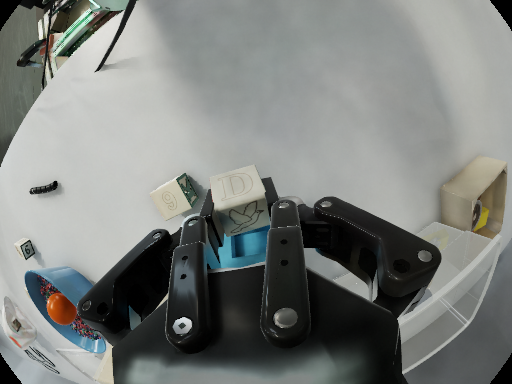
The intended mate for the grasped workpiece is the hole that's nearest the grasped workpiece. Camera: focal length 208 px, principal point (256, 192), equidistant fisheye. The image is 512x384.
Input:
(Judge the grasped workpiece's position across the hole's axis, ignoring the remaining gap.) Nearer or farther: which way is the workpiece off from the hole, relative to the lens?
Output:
Farther
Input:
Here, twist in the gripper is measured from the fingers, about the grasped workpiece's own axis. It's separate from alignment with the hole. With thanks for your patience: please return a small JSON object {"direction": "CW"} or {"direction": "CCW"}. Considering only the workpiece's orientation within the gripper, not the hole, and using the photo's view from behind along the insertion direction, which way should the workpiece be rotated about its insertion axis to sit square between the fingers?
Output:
{"direction": "CW"}
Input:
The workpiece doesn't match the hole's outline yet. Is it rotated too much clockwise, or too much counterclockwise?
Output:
It's rotated too much counterclockwise.
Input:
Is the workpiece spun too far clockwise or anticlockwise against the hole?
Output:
anticlockwise
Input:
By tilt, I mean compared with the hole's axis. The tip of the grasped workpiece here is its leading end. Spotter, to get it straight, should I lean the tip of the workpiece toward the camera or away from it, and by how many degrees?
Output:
Toward the camera, 6°
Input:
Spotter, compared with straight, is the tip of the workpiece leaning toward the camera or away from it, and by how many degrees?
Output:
Away from the camera, 6°
